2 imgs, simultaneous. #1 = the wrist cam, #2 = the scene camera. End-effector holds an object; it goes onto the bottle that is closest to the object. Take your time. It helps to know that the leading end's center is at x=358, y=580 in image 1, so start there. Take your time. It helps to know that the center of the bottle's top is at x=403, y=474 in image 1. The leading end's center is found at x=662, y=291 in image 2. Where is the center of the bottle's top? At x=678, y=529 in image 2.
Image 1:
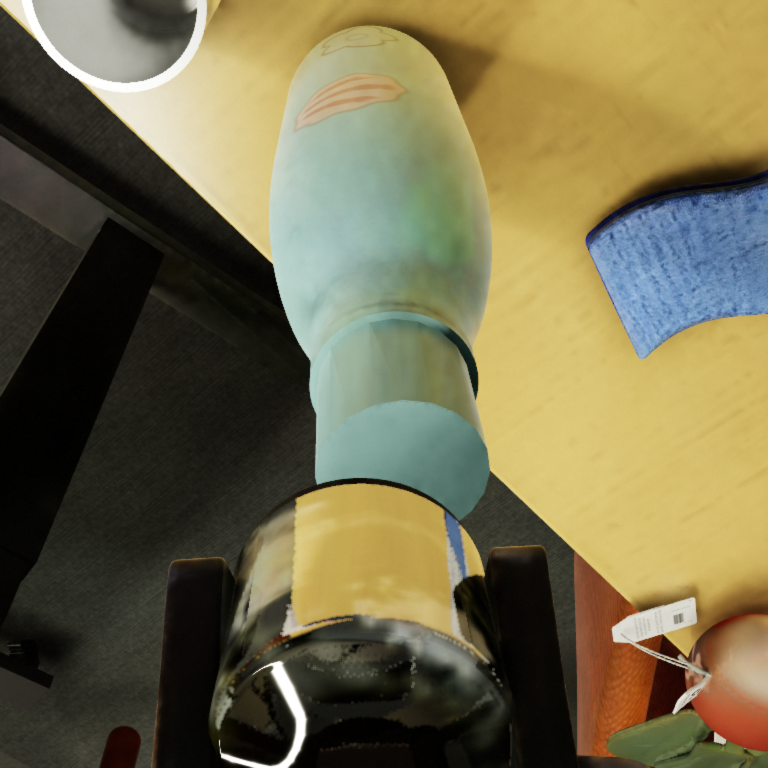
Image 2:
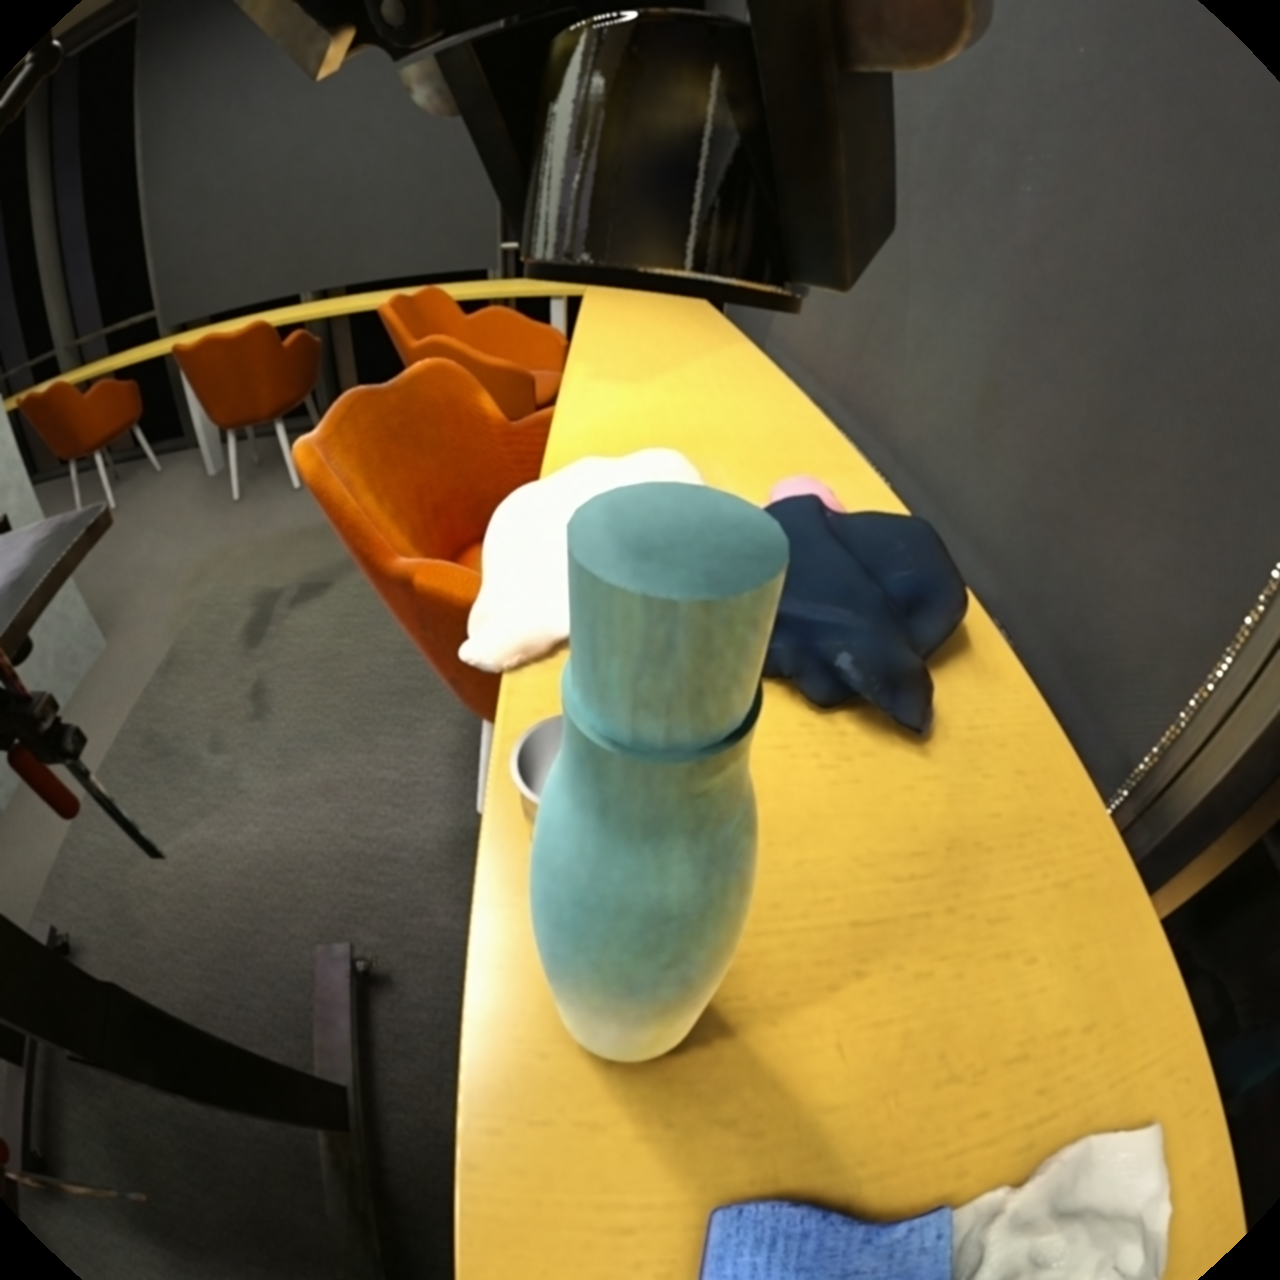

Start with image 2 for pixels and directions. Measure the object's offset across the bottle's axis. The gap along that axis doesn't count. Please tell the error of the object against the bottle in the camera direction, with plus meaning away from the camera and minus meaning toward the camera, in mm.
+8 mm
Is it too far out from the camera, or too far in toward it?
Too far out from the camera, 8 mm.
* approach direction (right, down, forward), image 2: [-0.04, 0.75, 0.66]
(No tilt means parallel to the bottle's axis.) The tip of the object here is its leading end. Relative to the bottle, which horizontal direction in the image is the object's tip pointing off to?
Left
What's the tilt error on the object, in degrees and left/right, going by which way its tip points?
4° left
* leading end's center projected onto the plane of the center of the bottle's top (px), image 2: x=650, y=499
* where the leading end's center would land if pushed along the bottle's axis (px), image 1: x=356, y=456
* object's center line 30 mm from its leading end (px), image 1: x=366, y=732
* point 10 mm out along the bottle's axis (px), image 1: x=406, y=509
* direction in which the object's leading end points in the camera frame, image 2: [-0.13, 0.79, 0.60]
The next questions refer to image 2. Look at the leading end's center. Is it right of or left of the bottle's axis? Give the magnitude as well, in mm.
left, 5 mm
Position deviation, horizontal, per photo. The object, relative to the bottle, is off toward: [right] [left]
Left
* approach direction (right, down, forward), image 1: [-0.04, -0.52, 0.85]
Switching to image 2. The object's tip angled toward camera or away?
toward
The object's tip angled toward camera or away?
toward
